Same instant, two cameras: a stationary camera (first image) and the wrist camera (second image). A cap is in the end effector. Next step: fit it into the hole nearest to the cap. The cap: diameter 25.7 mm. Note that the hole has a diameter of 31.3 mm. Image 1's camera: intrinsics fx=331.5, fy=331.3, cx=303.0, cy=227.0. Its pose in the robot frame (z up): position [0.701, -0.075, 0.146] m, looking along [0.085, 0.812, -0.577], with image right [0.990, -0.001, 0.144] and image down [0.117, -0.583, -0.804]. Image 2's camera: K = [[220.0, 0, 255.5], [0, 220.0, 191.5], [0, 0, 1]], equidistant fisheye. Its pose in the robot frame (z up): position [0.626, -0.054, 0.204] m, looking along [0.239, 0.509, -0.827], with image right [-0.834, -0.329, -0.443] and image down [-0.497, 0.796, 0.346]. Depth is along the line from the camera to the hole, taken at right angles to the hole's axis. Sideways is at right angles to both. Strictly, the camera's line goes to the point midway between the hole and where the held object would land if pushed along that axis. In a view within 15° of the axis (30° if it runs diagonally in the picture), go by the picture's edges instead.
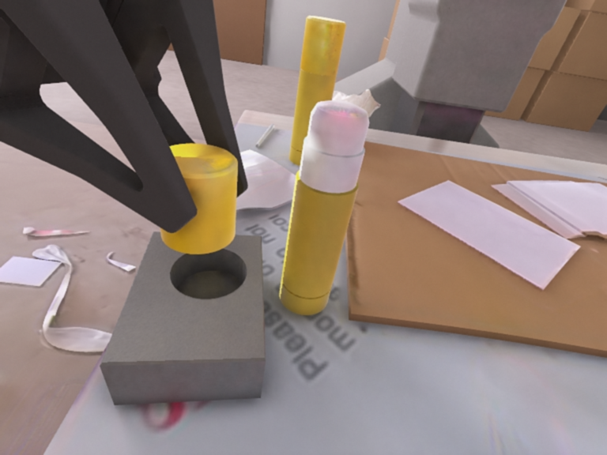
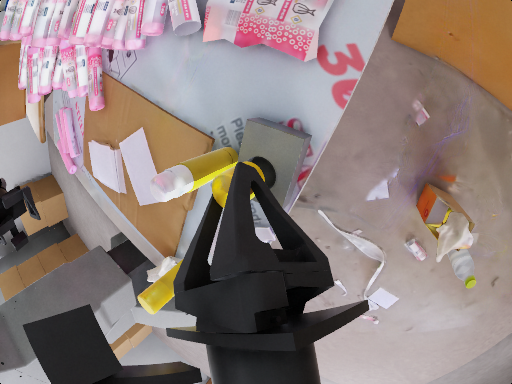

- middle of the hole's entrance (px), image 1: (209, 270)
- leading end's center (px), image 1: (199, 231)
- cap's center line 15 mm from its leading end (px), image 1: (198, 196)
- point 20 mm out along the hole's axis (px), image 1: (208, 233)
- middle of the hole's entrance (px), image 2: (258, 174)
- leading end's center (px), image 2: (248, 178)
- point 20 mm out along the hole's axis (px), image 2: (247, 181)
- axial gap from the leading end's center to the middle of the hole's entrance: 25.1 mm
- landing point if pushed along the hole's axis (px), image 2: (263, 169)
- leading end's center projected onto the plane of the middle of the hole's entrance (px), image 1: (201, 280)
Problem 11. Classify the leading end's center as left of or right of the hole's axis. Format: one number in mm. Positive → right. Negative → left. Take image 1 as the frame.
-3.3
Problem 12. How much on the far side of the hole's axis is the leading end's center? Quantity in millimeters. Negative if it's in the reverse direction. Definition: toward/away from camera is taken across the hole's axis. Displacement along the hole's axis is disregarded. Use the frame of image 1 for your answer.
-5.4
